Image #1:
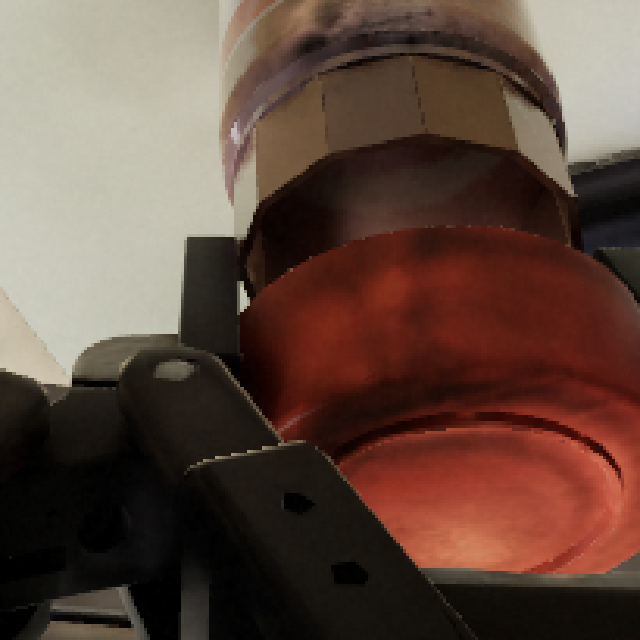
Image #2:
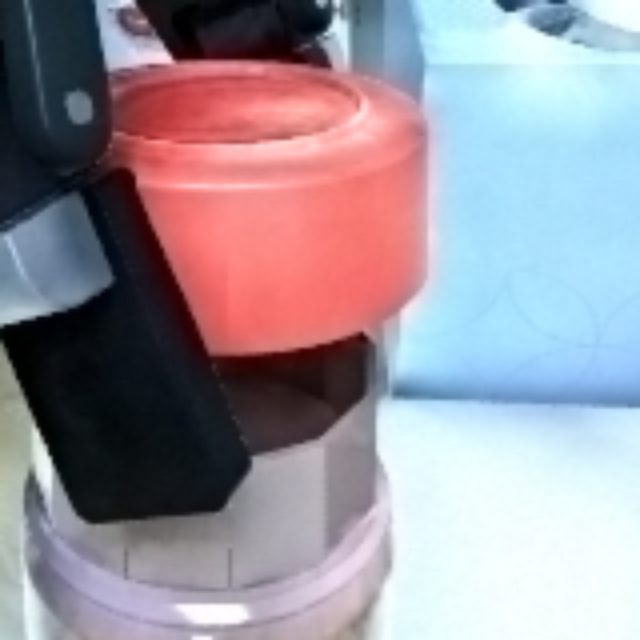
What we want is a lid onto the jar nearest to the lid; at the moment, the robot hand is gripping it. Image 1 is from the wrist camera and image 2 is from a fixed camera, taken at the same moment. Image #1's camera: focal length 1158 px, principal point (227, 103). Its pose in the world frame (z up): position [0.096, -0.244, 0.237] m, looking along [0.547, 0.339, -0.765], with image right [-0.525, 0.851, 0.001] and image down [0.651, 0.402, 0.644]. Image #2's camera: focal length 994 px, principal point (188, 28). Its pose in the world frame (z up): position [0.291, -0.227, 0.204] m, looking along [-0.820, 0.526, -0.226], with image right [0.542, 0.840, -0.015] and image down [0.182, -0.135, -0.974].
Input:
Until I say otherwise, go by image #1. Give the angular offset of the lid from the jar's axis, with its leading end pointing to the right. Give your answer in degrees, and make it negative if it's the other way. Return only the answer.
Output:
-1
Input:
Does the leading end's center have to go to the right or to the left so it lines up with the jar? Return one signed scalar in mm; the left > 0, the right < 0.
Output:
+0.3
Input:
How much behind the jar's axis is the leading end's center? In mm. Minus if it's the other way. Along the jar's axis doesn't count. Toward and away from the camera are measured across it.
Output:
+2.4
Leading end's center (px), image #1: (429, 371)
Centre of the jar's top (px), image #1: (409, 264)
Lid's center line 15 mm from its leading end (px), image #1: (447, 473)
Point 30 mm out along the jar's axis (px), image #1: (439, 451)
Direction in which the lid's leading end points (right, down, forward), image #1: [-0.01, -0.64, 0.77]
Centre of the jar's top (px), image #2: (205, 356)
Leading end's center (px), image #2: (221, 247)
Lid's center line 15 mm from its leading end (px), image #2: (220, 142)
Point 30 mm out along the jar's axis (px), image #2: (202, 153)
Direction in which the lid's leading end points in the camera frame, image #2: [0.01, 0.98, 0.22]
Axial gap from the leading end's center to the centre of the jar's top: 16.6 mm
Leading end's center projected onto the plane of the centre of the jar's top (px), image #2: (222, 357)
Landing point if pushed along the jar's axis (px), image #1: (413, 274)
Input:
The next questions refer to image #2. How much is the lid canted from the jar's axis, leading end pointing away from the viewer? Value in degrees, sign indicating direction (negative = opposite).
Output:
-1
